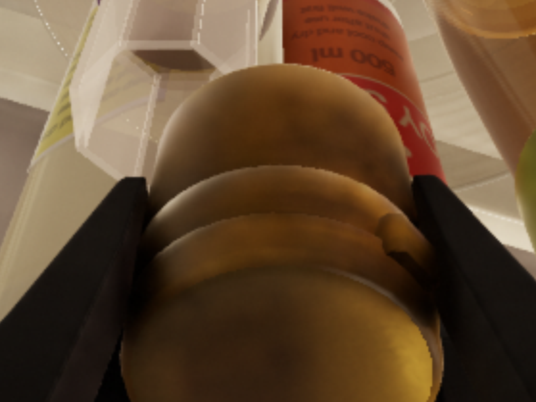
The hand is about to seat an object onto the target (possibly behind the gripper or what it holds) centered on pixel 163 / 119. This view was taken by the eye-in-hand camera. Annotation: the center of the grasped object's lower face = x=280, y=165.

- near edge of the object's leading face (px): x=293, y=60
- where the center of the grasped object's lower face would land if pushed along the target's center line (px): x=280, y=129
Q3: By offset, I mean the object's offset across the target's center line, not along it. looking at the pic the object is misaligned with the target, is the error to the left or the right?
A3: to the right
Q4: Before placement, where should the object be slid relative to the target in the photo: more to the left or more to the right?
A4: It should be slid more to the left.
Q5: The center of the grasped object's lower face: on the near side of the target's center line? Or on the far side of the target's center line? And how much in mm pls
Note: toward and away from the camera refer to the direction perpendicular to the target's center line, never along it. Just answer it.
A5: far side, 0.1 mm
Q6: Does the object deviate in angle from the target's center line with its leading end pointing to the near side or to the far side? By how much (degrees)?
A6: 0 degrees
